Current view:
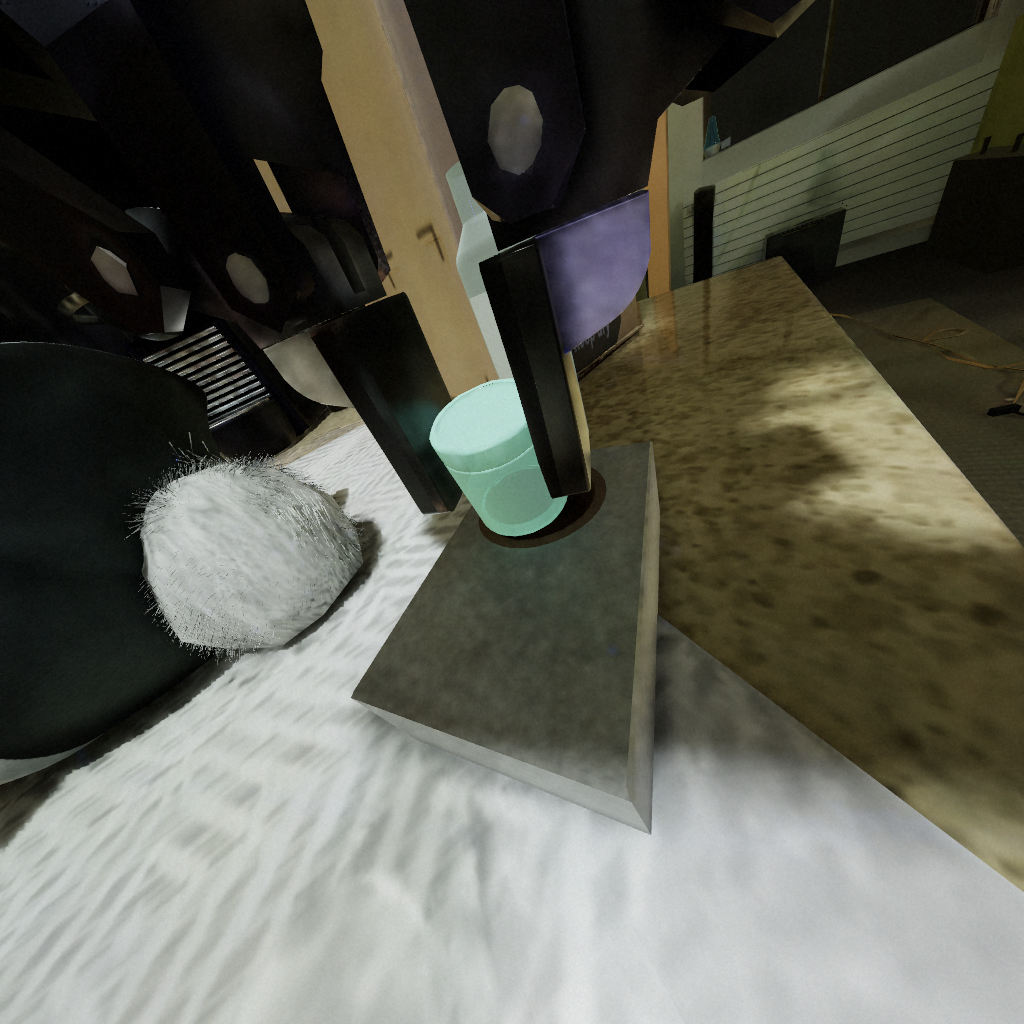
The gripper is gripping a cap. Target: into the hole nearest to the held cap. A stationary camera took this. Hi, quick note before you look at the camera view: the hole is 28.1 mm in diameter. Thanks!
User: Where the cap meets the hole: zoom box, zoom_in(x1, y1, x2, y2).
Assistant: zoom_in(380, 380, 680, 680)
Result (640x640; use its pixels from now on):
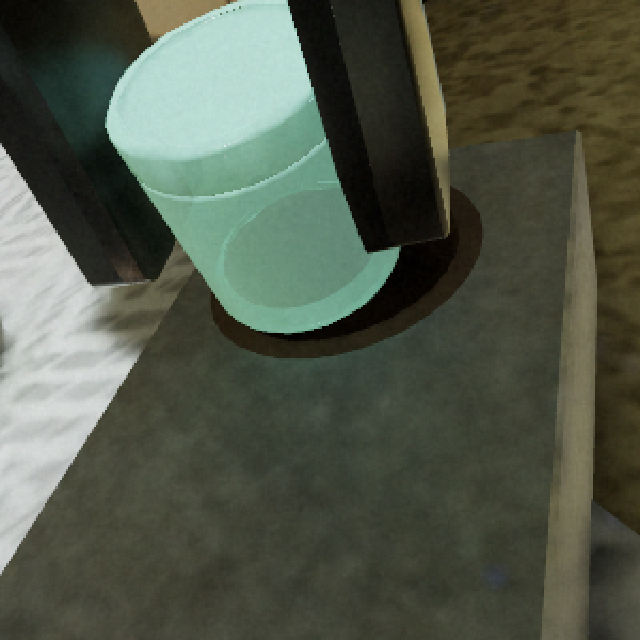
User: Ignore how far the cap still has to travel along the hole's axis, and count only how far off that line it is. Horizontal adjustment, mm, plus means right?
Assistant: 3.6 mm
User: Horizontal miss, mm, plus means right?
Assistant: -3.6 mm
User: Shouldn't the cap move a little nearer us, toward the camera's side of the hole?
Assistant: No
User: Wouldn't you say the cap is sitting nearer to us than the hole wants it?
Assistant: Yes
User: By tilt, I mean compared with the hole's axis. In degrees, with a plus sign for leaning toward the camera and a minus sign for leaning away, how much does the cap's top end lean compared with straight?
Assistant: +12°
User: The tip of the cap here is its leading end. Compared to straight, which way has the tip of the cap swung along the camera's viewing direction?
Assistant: Away from the camera
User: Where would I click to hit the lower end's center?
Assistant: [304, 252]
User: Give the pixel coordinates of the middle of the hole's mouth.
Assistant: [339, 255]
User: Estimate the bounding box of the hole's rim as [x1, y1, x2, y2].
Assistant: [230, 186, 459, 340]
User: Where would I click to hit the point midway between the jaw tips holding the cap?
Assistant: [277, 205]
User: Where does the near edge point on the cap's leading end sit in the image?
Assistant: [332, 325]
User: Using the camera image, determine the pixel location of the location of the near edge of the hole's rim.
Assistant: [371, 327]
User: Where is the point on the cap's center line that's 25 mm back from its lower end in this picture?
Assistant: [219, 73]
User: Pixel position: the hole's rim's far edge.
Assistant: [315, 201]
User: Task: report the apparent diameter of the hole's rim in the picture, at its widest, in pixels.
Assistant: 240 px
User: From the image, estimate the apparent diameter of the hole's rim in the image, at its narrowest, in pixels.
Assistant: 136 px
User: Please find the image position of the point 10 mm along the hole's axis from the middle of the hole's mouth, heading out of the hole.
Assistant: [311, 185]
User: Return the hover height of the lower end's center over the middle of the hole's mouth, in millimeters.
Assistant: 2.9 mm
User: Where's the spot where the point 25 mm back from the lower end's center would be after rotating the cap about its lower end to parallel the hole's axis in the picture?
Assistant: [217, 49]
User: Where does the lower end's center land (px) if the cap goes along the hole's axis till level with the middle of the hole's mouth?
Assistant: [312, 272]
